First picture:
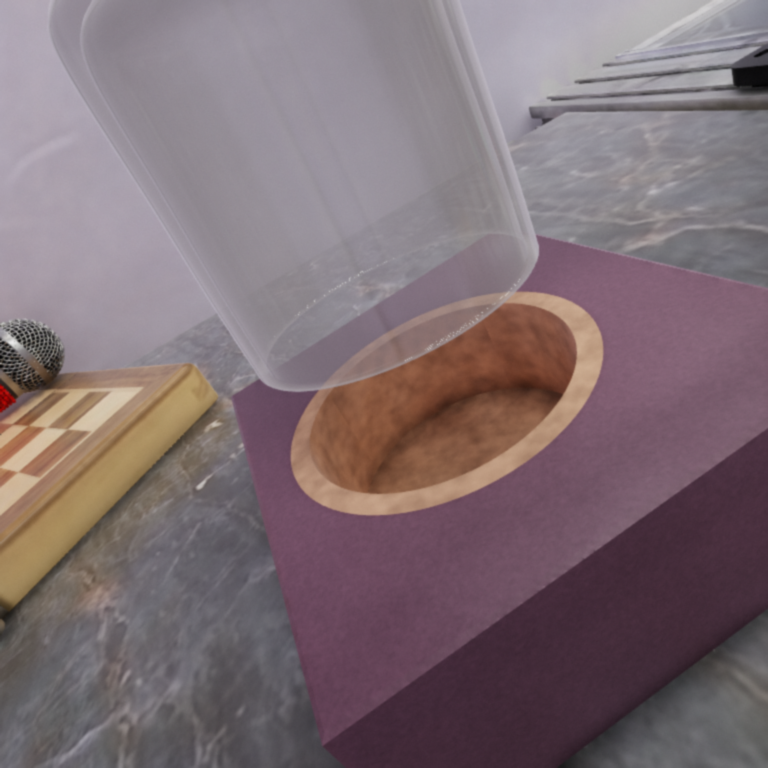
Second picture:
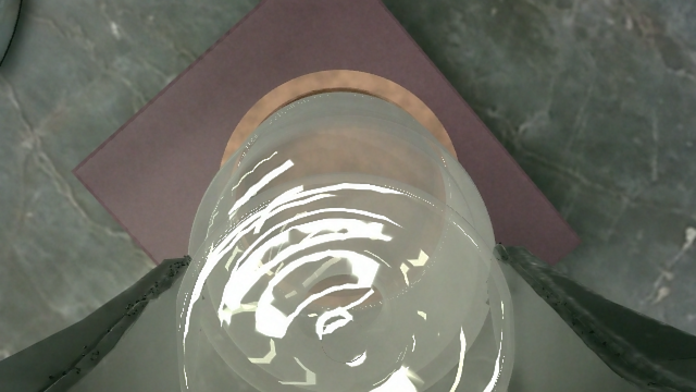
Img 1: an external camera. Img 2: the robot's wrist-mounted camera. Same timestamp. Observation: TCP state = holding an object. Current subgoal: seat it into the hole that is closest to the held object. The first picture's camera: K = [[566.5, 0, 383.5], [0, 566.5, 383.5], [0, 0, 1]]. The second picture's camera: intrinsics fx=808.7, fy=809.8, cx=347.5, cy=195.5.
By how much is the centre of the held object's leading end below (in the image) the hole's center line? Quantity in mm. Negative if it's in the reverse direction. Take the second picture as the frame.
+0.8
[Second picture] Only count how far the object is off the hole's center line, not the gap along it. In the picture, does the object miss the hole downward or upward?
It misses downward in the picture.
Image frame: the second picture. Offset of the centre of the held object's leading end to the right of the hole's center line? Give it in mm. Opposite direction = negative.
+0.1
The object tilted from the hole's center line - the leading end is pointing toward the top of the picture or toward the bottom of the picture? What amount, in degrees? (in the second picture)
Up, 4°
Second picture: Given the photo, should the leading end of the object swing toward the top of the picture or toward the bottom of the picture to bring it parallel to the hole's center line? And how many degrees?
Down, 4°
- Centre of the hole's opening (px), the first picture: (433,384)
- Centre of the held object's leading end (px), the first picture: (391,302)
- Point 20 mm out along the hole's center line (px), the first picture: (398,318)
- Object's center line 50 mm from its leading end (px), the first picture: (283,73)
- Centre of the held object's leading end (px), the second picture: (340,205)
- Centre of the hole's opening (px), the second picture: (340,193)
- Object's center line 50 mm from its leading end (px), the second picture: (342,248)
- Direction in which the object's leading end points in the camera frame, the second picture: [-0.01, -0.19, 0.98]
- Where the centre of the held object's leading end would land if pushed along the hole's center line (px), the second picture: (340,195)
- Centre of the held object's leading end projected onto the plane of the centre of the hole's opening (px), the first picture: (433,383)
